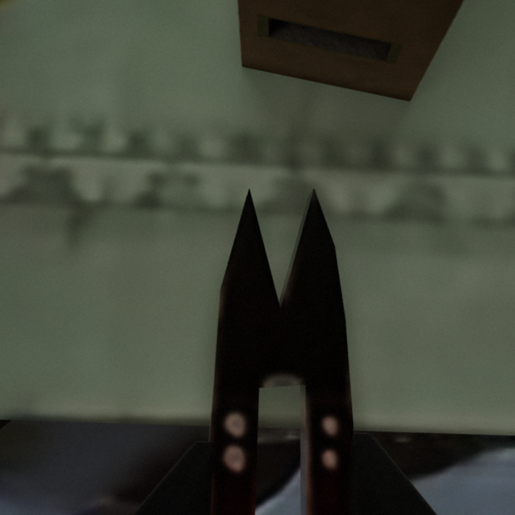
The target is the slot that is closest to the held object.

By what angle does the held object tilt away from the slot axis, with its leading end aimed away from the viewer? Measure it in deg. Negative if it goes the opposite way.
-1

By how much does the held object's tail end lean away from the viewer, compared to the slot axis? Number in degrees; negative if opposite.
1

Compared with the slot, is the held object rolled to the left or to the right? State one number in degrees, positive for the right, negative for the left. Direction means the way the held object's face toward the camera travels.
6

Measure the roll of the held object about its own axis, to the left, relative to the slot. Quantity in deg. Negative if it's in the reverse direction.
-6

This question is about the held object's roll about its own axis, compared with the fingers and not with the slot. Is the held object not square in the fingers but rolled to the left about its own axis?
no

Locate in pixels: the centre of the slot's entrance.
(328, 39)

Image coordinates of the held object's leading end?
(280, 190)

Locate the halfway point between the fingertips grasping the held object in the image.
(280, 469)

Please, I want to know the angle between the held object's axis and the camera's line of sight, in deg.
76

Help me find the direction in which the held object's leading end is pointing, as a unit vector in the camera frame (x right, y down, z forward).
[0.00, -0.98, 0.20]

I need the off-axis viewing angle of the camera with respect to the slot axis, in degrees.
61

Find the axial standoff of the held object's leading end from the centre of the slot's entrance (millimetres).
30

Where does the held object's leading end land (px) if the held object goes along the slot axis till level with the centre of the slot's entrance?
(313, 37)
